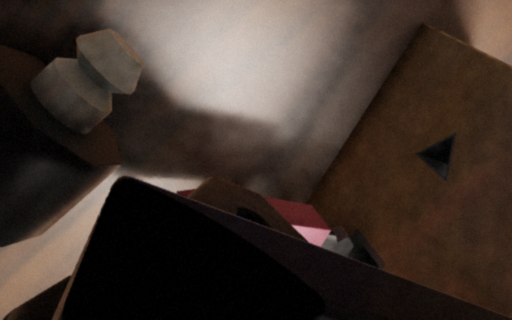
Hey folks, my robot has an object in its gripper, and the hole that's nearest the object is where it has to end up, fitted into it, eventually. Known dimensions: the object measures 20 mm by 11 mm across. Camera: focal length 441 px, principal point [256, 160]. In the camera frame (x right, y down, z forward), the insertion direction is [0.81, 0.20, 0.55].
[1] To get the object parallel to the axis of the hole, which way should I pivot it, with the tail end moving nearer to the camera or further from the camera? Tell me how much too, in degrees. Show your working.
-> If it were straight, the object would be seen about 44° from end-on
It's seen about 43° from end-on
Its tail end leans 44 - 43 = 1° nearer to the camera, so its leading end points further from the camera
So: 1° further
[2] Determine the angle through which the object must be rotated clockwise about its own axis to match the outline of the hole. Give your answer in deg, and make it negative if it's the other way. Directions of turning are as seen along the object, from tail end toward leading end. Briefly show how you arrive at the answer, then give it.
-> Across its leading end, its midline runs from [335, 261] to [352, 236]
Matched to the hole, that would run from [335, 261] to [353, 236]
So it's rolled about 2° anticlockwise
So: +2
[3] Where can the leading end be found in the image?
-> [344, 249]
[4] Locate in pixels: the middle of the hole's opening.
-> [347, 276]
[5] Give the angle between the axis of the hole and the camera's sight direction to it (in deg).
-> 43
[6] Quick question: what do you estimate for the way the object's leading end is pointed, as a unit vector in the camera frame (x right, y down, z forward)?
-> [0.81, 0.19, 0.56]
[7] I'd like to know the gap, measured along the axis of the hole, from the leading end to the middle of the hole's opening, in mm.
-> 2.2
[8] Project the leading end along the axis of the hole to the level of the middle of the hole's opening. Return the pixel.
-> [349, 249]
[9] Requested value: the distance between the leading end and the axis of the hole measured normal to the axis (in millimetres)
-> 7.9
